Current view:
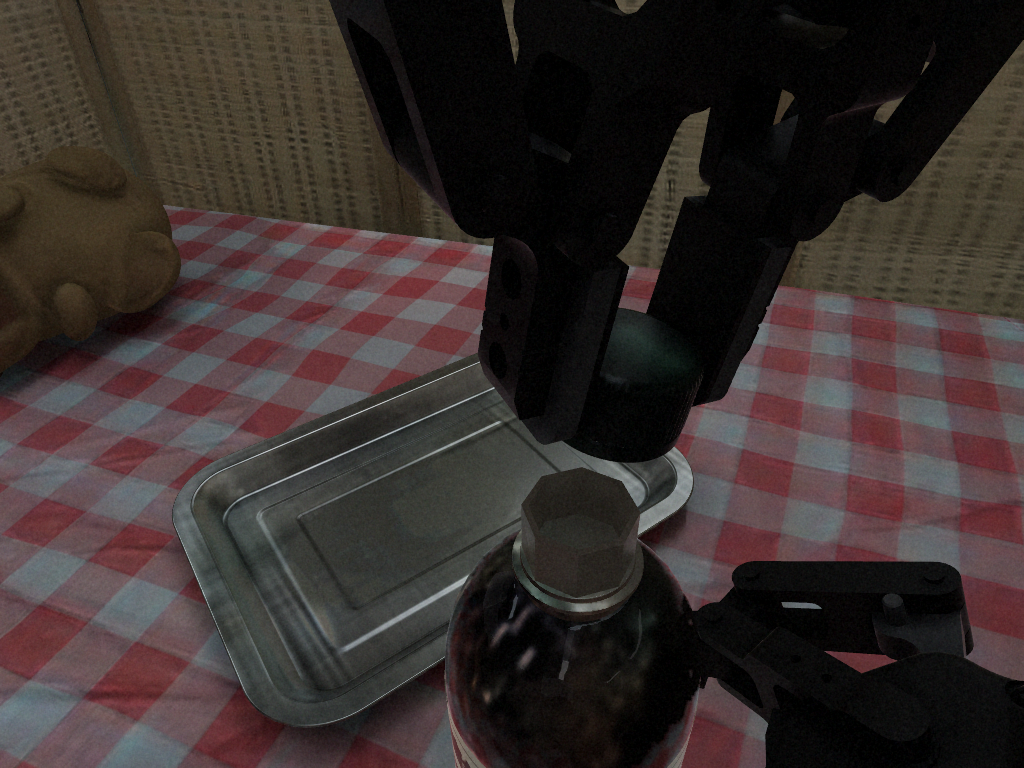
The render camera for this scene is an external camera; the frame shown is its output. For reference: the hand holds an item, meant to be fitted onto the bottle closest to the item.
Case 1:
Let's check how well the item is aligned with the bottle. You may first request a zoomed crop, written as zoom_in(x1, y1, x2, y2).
zoom_in(440, 260, 810, 630)
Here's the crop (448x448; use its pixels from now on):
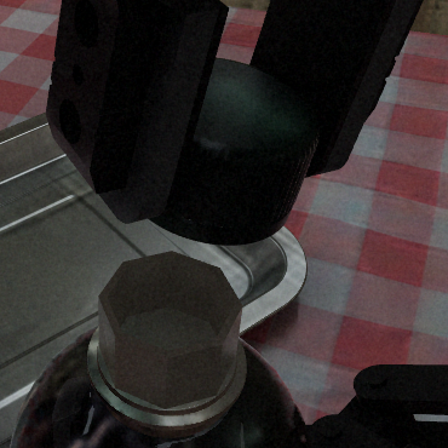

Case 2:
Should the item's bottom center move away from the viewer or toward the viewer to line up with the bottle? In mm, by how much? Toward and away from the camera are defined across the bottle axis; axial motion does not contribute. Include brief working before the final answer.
Bottom at (203, 185), bottle at (169, 300)
Gap along the axis ≈ 16.6 mm
Pushed straight on, it lands at (198, 256)
Its miss has a component of 46.5 px away from the viewer
Scale that way ≈ 4.08 px/mm
Offset = 46.5 / 4.08 = 11.4 mm
Answer: 11.4 mm toward

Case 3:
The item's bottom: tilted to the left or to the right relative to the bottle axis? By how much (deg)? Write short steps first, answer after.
Bottom at (203, 185)
10 mm back along its center line: (218, 138)
If it were straight, that would be at (207, 138)
The difference has a component of 10.7 px to the right
At about 6.23 px/mm, that's 10.7 / 6.23 = 1.7 mm
Its top leans asin(1.7 / 10) = 10° that way, so its bottom points to the left
Answer: 10° left

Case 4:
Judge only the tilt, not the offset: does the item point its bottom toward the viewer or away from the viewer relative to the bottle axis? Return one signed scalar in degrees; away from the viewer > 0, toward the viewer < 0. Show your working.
If it were straight, the item would be seen about 51° from end-on
It's seen about 53° from end-on
Its top leans 53 - 51 = 2° away from the viewer, so its bottom points toward the viewer
Answer: -2
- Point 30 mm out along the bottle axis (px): (177, 162)
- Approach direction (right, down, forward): [0.02, 0.80, 0.60]
